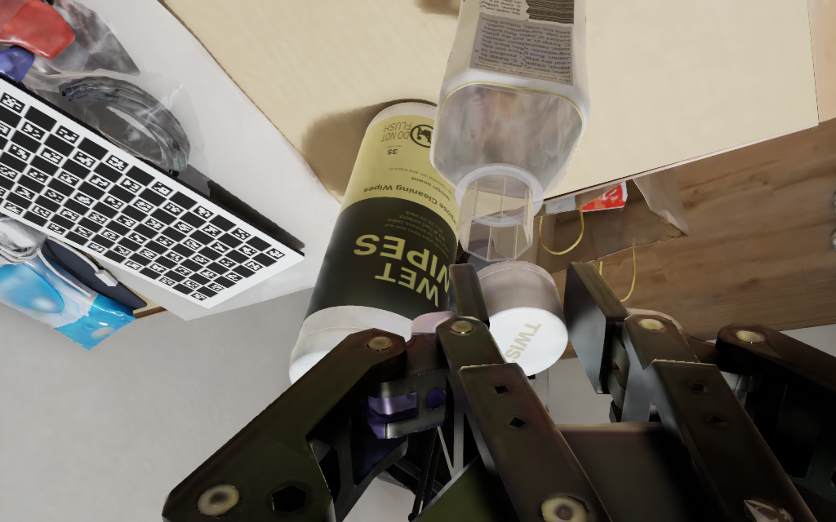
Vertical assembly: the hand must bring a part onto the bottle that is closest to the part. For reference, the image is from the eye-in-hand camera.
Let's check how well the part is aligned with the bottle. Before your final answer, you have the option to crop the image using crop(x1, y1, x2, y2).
crop(390, 170, 600, 380)
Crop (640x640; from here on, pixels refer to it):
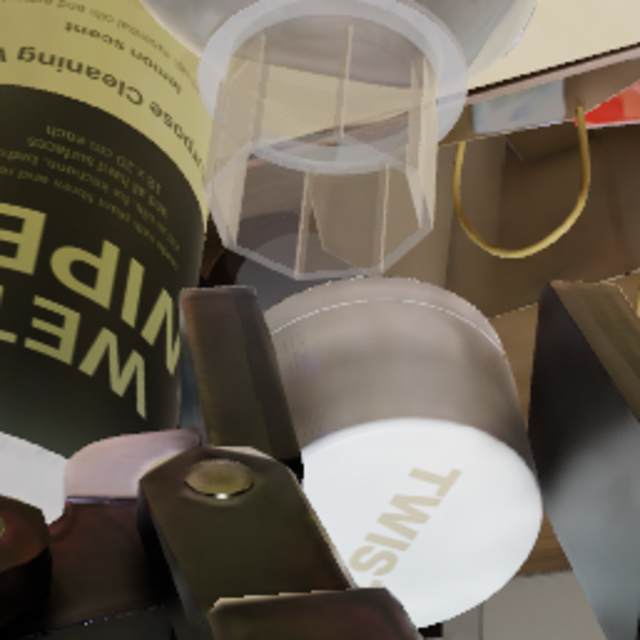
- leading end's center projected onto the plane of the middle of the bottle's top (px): (370, 233)
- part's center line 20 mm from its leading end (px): (391, 521)

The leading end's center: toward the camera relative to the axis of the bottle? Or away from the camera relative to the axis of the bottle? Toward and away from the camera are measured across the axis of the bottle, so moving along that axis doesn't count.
away

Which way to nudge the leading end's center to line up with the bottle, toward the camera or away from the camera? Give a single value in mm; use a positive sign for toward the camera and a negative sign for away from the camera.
3
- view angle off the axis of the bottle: 49°
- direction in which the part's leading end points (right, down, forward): [-0.04, -0.57, 0.82]

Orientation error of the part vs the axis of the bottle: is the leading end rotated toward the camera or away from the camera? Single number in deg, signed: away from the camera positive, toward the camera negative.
17

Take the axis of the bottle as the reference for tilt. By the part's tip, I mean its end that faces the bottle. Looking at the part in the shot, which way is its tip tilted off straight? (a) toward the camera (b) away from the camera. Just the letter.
b

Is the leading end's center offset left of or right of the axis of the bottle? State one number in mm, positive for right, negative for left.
6

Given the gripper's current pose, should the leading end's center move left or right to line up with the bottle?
left
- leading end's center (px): (358, 394)

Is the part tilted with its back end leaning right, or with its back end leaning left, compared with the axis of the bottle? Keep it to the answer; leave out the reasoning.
right

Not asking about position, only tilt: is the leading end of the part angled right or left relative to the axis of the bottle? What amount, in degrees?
left, 12°
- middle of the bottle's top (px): (318, 210)
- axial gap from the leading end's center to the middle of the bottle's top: 23 mm
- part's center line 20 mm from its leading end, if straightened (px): (345, 555)
